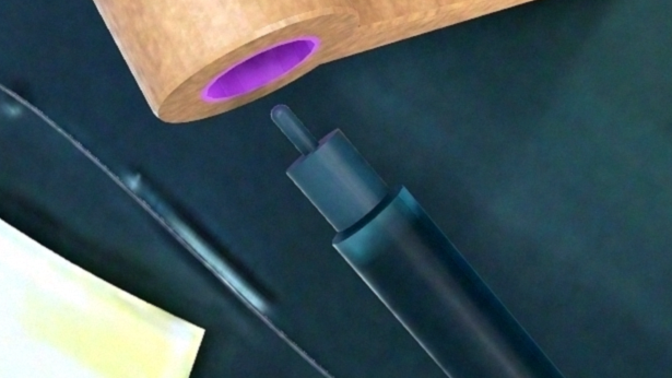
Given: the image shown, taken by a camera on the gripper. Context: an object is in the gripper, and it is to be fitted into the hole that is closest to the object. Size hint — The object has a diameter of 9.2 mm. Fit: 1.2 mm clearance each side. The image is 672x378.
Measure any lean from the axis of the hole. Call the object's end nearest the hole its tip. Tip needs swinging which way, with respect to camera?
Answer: Away from the camera.

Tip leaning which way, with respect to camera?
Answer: Toward the camera.

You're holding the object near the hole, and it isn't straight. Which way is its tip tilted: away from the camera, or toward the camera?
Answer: toward

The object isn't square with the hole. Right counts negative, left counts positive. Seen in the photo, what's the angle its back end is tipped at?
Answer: -13°

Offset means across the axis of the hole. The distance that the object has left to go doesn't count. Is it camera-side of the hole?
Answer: Yes.
